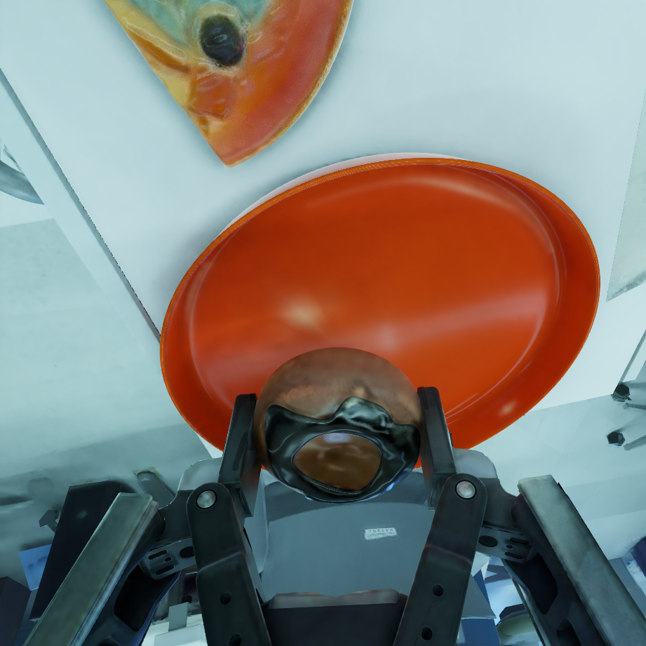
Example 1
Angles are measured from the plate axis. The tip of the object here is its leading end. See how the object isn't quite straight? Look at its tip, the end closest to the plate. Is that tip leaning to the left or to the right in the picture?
Right
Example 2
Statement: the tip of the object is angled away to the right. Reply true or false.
true
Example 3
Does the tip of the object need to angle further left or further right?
Further left
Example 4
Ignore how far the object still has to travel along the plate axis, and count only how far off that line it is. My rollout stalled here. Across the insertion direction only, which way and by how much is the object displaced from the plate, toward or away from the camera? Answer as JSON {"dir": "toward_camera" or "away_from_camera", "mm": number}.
{"dir": "toward_camera", "mm": 13.0}
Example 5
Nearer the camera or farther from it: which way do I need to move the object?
Farther from it.
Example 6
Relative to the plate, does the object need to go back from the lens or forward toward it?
Back from the lens, 13.0 mm.
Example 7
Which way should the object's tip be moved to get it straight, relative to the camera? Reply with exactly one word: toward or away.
toward
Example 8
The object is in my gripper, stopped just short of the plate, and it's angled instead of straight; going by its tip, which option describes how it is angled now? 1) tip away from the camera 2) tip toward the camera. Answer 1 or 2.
1
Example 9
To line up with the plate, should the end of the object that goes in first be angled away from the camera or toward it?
toward
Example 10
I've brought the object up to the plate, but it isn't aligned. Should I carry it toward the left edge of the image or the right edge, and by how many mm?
The right edge, 23.1 mm
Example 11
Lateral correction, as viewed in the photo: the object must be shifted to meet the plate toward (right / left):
Right
